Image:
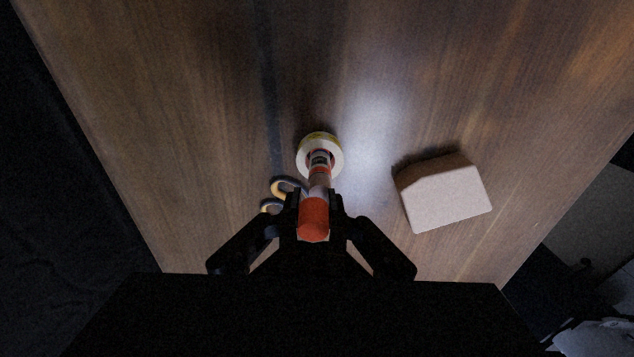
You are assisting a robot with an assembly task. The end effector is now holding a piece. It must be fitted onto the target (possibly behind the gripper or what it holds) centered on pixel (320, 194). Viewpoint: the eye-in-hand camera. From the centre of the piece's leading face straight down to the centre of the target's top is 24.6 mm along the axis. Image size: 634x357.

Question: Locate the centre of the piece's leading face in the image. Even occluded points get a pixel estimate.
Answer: (313, 207)
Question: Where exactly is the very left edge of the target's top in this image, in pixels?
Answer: (308, 194)
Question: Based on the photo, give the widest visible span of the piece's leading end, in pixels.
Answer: 29 px
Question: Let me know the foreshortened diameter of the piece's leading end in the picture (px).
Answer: 20 px
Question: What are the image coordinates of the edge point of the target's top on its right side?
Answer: (331, 194)
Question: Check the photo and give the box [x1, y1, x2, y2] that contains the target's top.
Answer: [308, 184, 331, 203]
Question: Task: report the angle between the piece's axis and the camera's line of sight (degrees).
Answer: 46 deg
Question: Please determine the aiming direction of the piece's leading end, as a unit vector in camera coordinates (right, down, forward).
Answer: [0.01, -0.63, 0.78]
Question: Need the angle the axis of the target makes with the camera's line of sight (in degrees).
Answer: 36 deg
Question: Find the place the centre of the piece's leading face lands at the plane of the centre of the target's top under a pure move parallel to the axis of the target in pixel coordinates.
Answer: (314, 191)
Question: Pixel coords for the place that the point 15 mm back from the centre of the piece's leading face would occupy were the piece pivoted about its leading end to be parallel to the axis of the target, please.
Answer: (313, 218)
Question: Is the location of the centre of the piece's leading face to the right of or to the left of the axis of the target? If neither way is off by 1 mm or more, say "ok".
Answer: left
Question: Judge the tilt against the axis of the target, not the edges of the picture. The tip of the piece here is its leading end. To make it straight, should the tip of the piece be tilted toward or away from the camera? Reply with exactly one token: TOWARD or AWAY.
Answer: AWAY
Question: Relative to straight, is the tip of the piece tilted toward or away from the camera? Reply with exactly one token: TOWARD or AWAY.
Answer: TOWARD
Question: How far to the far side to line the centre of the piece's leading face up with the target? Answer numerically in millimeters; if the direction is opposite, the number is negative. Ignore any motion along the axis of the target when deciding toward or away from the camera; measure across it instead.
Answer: 3
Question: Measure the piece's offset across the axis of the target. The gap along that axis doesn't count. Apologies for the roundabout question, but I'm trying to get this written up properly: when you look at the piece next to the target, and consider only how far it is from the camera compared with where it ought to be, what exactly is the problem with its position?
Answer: It's too close to the camera
